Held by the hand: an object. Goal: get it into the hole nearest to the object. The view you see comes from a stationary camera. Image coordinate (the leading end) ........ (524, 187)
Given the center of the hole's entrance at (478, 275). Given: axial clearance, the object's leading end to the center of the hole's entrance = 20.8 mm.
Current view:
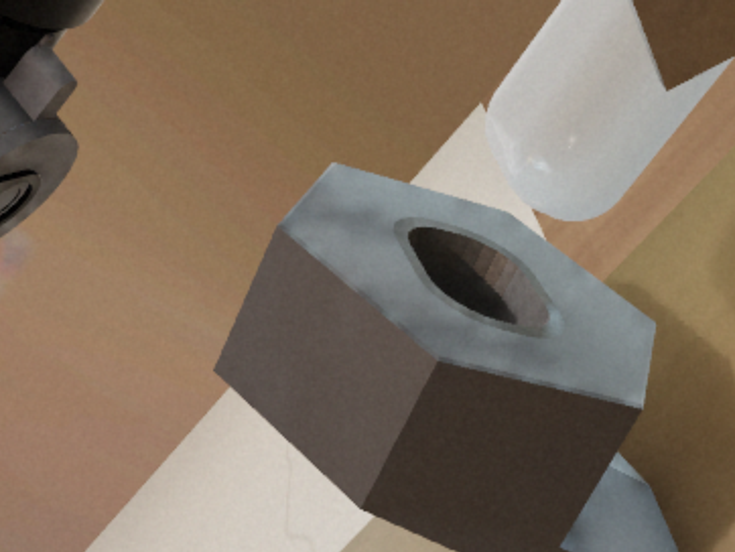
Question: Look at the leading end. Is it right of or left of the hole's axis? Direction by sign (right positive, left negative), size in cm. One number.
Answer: 0.01
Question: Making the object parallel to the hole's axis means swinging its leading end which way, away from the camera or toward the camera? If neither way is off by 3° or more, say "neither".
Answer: neither
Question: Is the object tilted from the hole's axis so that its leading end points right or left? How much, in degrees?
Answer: Left, 9.8°
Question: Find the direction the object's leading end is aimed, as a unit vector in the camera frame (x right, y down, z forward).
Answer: [-0.52, 0.71, 0.48]
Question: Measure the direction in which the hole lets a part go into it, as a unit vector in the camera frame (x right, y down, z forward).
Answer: [-0.38, 0.80, 0.47]
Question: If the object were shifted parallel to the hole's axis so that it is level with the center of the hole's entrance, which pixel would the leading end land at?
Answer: (478, 275)
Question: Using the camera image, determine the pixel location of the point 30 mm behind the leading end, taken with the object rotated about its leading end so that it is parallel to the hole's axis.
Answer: (595, 49)
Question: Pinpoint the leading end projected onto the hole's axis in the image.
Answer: (523, 186)
